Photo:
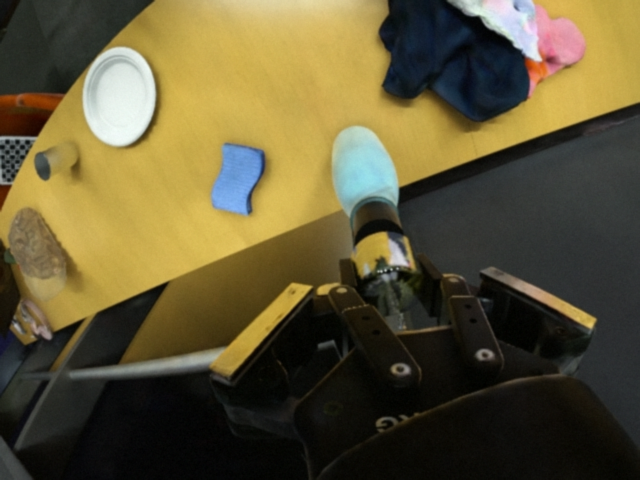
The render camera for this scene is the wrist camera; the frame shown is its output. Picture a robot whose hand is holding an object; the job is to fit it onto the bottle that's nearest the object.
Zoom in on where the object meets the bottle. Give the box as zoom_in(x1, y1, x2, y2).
zoom_in(320, 170, 470, 320)
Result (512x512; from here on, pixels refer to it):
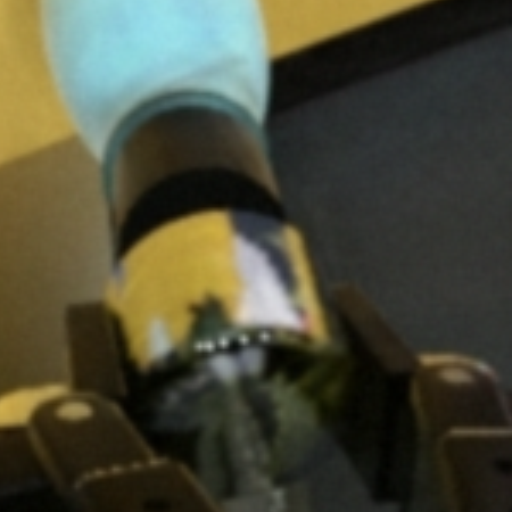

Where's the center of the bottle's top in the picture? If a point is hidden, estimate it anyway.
(204, 244)

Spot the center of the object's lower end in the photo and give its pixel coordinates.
(215, 300)

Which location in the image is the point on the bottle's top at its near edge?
(187, 168)

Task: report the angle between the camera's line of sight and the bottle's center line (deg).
33

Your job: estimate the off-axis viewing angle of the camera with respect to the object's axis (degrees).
42

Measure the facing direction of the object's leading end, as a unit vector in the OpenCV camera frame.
[0.02, -0.61, 0.79]

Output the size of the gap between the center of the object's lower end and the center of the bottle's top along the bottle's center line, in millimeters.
21.3

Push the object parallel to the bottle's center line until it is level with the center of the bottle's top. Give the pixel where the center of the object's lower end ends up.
(201, 236)

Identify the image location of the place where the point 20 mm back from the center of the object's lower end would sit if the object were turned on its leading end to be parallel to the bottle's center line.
(230, 372)

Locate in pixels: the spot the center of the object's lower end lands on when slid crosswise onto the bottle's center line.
(218, 308)

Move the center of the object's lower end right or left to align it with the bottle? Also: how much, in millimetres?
0.3 mm right

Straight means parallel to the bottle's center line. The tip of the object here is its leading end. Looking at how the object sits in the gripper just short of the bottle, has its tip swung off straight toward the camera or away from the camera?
Its tip has swung 6° toward the camera.

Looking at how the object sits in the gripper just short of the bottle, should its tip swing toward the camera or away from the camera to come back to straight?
Its tip should swing 6° away from the camera.

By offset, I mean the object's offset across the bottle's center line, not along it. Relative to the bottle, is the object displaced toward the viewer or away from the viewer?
Toward the viewer

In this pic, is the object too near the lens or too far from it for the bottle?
Too near
